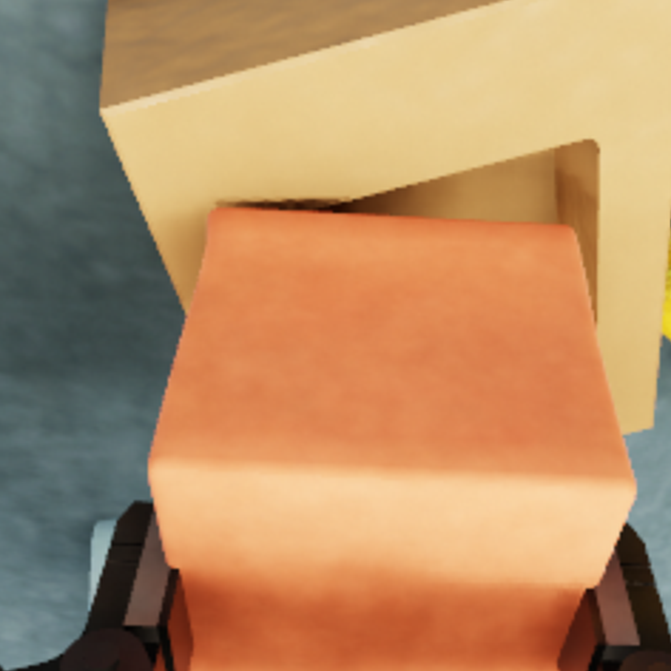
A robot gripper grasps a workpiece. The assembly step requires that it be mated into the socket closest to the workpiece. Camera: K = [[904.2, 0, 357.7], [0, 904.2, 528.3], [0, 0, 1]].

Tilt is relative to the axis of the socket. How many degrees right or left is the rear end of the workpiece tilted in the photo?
9.3° left.
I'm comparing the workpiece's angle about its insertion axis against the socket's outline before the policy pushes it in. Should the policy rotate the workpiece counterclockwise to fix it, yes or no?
Yes.
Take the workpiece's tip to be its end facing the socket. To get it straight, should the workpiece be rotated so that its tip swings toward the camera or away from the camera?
Toward the camera
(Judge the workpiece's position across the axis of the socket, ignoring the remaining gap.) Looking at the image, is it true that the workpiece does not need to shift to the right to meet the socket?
No
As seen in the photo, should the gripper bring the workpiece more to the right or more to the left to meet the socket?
It should bring it more to the right.
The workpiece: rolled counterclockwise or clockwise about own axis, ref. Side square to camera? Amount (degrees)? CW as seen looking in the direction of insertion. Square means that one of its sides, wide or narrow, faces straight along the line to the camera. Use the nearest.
Clockwise, 2.9°
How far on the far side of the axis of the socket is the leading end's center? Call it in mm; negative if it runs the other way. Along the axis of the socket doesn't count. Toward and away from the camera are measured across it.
-3.9
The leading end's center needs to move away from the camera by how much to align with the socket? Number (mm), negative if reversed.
3.9
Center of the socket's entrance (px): (436, 330)
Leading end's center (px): (381, 356)
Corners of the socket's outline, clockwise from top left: (229, 231), (601, 135), (595, 407), (314, 475)
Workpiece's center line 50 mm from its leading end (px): (379, 530)
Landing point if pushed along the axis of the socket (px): (376, 335)
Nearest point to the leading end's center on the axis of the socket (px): (443, 351)
